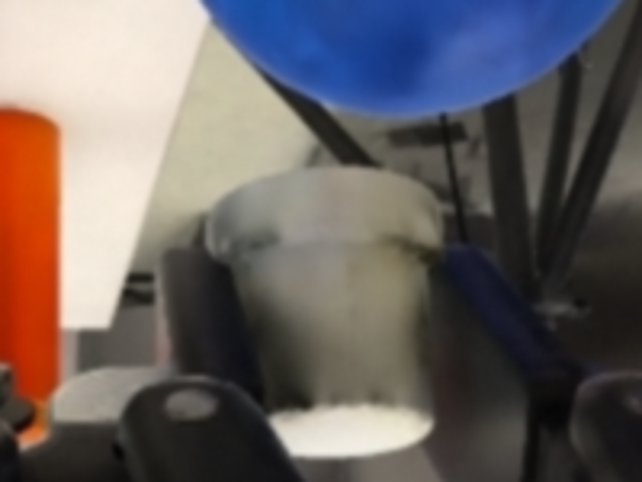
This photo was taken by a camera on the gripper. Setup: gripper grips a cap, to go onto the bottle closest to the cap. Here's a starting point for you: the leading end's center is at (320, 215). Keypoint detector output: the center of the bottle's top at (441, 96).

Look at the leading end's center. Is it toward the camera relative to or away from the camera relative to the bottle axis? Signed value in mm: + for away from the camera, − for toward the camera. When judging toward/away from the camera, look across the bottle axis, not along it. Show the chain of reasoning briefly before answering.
Leading end at (320, 215), bottle at (441, 96)
Gap along the axis ≈ 15.9 mm
Pushed straight on, it lands at (312, 86)
Its miss has a component of 21.7 px toward the camera
Scale that way ≈ 3.65 px/mm
Offset = 21.7 / 3.65 = 5.9 mm
Answer: -5.9
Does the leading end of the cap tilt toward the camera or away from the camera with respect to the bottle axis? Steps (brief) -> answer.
Leading end at (320, 215)
20 mm back along its center line: (335, 388)
If it were straight, that would be at (332, 392)
The difference has a component of 3.2 px toward the camera
At about 2.33 px/mm, that's 3.2 / 2.33 = 1.4 mm
Its back end leans asin(1.4 / 20) = 4° that way, so its leading end points away from the camera
Answer: away
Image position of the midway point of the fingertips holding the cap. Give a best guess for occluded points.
(314, 328)
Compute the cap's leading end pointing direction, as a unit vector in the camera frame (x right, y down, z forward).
[0.01, -0.90, 0.43]
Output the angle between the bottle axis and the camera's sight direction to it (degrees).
66°
